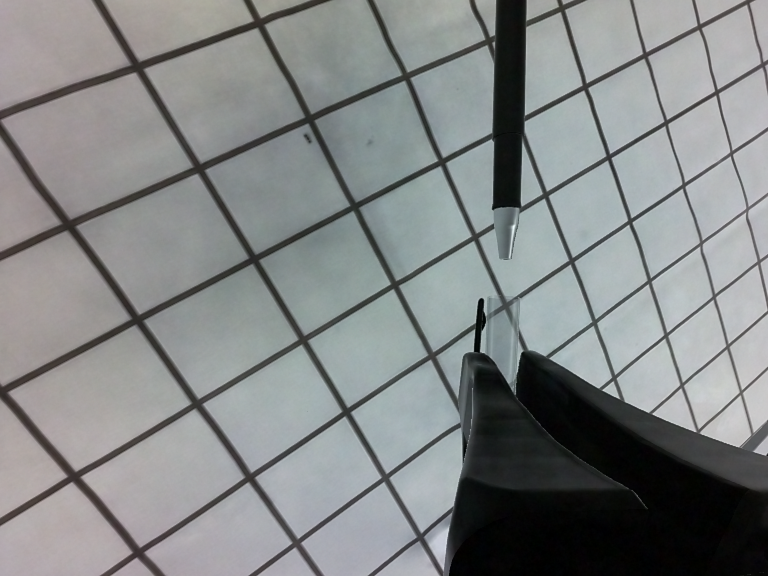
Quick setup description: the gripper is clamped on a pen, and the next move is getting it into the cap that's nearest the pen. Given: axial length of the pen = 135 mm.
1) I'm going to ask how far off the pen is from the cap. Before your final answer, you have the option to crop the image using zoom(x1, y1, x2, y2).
zoom(410, 130, 600, 320)
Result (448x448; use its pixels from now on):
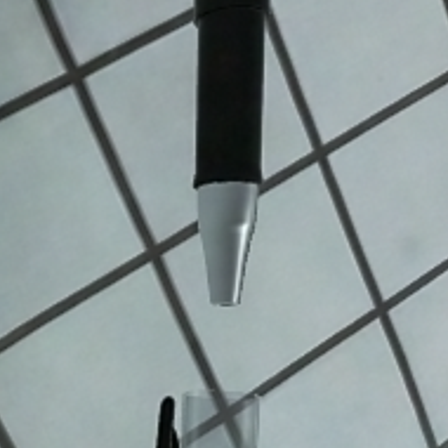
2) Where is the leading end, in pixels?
[224, 305]
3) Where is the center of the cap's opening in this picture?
[220, 394]
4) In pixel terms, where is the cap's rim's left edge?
[184, 393]
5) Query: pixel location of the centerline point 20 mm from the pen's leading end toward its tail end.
[228, 150]
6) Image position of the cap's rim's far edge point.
[221, 391]
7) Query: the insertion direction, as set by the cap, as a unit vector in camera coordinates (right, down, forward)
[-0.01, 1.00, 0.10]
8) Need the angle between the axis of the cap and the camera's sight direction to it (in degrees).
84
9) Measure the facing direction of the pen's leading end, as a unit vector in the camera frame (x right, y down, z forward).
[-0.02, 1.00, 0.02]
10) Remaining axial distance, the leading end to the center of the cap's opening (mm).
12 mm
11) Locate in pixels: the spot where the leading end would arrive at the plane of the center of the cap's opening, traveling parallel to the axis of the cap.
[220, 395]
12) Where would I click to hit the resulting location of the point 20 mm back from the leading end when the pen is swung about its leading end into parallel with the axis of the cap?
[231, 147]
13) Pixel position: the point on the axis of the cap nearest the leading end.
[224, 305]
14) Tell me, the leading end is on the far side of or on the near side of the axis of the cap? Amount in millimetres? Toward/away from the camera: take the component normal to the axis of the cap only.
Unclear from this view: somewhere between 6 mm to the near side and 6 mm to the far side. A closer look or another angle would help.
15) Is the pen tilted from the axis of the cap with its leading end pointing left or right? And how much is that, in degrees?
1° right
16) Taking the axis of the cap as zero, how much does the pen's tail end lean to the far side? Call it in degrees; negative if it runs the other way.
+4
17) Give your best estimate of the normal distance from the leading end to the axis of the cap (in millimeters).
0
